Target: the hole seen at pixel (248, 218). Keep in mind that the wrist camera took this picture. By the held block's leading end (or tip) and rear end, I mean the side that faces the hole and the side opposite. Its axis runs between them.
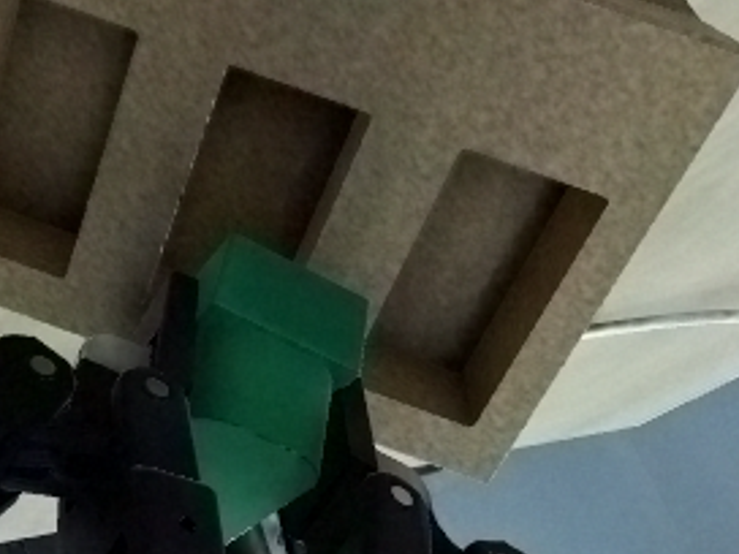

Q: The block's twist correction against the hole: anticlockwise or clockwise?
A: The twist correction is anticlockwise.
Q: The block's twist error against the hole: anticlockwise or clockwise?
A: The twist error is clockwise.
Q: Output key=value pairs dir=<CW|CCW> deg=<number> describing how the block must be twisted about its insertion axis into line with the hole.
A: dir=CCW deg=11
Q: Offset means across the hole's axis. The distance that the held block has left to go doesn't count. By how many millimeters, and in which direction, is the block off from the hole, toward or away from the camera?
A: 23 mm away from the camera
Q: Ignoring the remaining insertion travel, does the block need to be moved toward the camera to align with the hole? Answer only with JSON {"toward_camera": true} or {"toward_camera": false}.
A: {"toward_camera": true}
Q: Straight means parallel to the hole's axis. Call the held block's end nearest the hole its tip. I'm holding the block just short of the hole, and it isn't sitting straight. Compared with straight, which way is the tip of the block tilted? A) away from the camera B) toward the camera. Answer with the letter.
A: B
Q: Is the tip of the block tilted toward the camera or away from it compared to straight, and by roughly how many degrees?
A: Toward the camera, 22°
